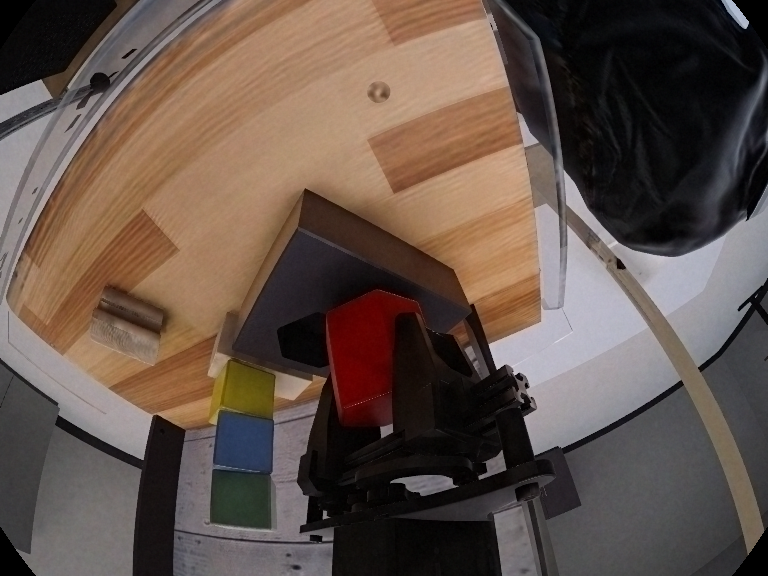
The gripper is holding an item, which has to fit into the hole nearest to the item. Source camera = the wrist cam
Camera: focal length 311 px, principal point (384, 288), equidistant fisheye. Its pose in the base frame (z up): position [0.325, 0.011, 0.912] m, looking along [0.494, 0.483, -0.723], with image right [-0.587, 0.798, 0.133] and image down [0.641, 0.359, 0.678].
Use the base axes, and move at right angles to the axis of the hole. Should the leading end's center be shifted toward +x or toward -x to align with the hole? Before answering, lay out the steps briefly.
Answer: Move to the right ≈ -23.8 mm, along [-0.54, 0.84, 0.00]
Move away from the viewer ≈ 21.9 mm, along [0.84, 0.54, 0.00]
x: -23.8 × -0.54 + 21.9 × 0.84 = 31.2 mm
So: +x
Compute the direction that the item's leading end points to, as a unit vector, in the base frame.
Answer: [-0.02, -0.15, -0.99]
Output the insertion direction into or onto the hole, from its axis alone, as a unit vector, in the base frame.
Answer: [0.00, 0.00, -1.00]
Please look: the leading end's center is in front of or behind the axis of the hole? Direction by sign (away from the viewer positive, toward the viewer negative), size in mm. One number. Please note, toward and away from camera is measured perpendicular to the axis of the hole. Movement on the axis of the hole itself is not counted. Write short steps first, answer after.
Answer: Leading end at (370, 322), hole at (319, 343)
Gap along the axis ≈ 6.9 mm
Pushed straight in, it lands at (368, 310)
Its miss has a component of 30.6 px toward the viewer
Scale that way ≈ 1.4 px/mm
Offset = 30.6 / 1.4 = 21.9 mm
So: -21.9
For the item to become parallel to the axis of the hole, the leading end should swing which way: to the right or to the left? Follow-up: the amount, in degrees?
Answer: 7° right
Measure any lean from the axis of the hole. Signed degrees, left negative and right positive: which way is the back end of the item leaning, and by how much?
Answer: +7°
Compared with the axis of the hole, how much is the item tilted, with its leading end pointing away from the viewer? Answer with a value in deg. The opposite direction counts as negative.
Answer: -6
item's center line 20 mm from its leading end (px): (381, 363)
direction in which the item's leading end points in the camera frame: [-0.24, -0.74, 0.63]
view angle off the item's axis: 56°
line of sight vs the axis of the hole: 53°
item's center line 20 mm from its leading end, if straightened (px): (376, 361)
